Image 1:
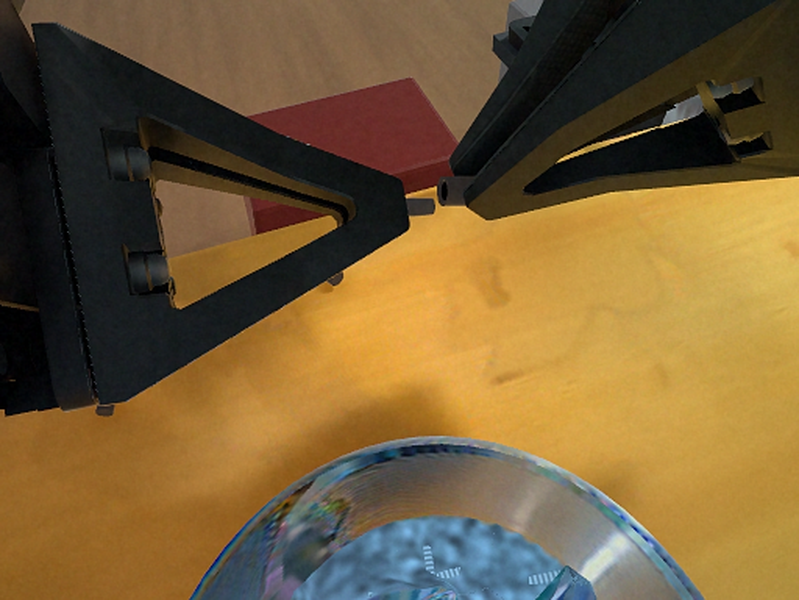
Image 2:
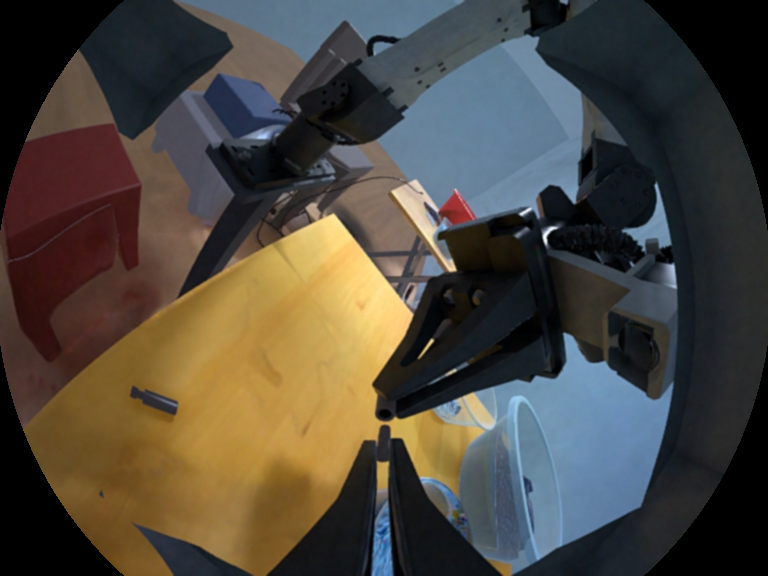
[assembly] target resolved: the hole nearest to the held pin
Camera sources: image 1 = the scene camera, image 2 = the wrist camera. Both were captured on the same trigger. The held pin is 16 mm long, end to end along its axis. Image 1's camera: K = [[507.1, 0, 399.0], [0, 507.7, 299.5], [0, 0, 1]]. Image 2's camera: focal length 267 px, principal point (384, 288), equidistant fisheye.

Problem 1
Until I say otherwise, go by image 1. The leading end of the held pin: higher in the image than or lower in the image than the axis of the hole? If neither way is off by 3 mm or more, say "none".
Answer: Lower

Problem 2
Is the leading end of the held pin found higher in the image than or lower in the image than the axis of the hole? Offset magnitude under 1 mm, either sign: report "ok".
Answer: Lower

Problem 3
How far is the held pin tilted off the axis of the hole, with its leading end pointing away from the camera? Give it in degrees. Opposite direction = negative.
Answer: -0.5

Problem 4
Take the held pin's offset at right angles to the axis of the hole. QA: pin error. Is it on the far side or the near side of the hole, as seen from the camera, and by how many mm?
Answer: Near side, 1 mm

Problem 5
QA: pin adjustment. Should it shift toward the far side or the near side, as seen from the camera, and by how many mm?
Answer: Far side, 1 mm
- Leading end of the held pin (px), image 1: (432, 206)
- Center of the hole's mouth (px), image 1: (442, 191)
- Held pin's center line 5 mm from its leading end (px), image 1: (415, 207)
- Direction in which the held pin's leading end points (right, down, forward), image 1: [0.95, -0.09, 0.31]
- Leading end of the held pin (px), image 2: (385, 428)
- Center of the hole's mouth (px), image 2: (384, 414)
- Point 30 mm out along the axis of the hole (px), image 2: (379, 471)
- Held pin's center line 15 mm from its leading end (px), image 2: (382, 455)
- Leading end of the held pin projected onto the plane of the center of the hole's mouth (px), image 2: (385, 422)
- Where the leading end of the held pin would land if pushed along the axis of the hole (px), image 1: (444, 206)
